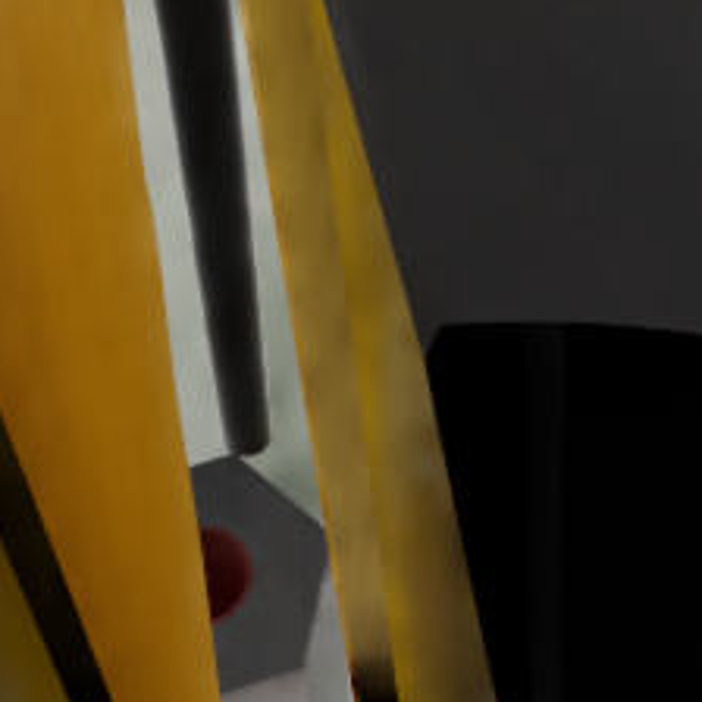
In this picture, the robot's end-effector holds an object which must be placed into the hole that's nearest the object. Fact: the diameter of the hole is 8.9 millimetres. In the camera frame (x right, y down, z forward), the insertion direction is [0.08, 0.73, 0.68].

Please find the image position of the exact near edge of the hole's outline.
[206, 621]
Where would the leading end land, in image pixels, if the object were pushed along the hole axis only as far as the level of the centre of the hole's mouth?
[263, 538]
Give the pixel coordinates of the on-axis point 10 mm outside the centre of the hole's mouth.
[186, 520]
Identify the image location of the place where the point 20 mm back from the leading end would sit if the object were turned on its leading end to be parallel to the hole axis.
[226, 303]
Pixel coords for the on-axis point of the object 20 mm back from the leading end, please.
[228, 286]
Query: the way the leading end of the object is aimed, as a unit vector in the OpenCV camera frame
[0.07, 0.79, 0.61]
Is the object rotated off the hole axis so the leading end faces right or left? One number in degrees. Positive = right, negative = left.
-1.4
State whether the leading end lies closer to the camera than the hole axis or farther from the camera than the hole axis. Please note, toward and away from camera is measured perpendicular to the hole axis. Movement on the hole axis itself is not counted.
farther
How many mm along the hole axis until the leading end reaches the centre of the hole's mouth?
16.5 mm
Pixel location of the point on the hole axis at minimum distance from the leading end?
[178, 481]
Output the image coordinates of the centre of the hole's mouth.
[199, 575]
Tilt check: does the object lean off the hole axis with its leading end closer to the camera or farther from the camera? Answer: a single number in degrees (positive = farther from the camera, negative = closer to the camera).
-4.7
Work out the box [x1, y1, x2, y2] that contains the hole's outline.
[150, 530, 247, 622]
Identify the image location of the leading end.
[248, 443]
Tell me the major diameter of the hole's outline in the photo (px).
99
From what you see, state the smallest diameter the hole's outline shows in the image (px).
90
